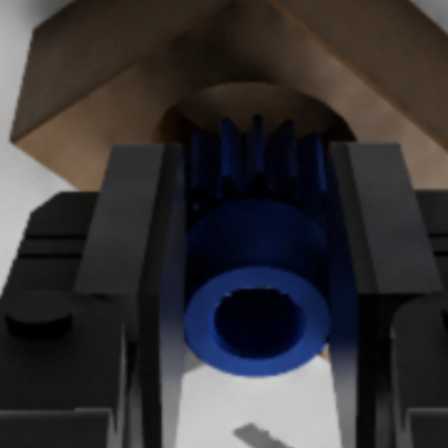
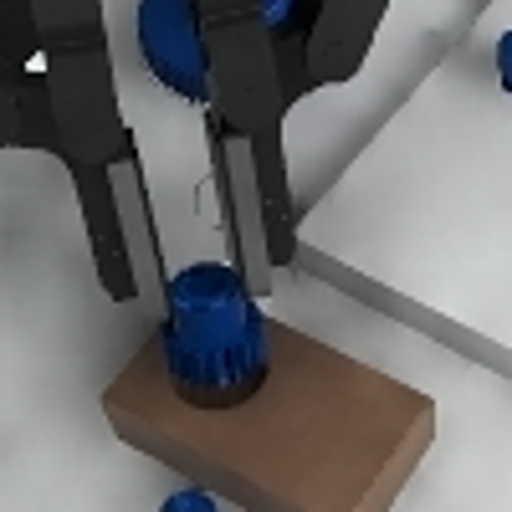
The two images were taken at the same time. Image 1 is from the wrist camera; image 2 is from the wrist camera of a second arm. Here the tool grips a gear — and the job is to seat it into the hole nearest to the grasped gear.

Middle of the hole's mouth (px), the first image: (254, 155)
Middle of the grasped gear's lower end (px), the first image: (253, 198)
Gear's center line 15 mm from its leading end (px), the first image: (256, 287)
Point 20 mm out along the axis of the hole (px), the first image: (243, 300)
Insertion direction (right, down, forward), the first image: [0.07, -0.73, 0.68]
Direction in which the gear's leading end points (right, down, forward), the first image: [-0.01, -0.56, 0.83]
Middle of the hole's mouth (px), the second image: (218, 366)
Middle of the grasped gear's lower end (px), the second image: (215, 354)
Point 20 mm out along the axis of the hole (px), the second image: (204, 316)
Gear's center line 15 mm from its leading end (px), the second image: (207, 303)
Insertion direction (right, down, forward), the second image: [0.06, 0.57, 0.82]
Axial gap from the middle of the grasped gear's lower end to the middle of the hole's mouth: 6 mm
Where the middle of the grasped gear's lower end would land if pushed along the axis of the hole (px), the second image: (219, 367)
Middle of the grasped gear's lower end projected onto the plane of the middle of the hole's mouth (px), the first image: (256, 159)
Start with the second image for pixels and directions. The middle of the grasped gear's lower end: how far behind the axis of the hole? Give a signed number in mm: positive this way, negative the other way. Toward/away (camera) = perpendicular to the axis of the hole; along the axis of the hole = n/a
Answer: -1
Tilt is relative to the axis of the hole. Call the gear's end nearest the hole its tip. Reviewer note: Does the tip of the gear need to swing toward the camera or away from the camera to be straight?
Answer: The tip needs to swing 13° away from the camera.
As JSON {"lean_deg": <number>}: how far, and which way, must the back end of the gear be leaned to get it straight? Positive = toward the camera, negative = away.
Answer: {"lean_deg": 13}
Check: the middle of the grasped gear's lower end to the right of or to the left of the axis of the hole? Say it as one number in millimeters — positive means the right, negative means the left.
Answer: 0
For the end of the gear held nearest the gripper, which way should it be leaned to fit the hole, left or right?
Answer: left
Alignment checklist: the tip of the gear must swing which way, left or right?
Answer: right
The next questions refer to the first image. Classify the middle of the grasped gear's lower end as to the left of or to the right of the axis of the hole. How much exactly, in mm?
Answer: 0 mm
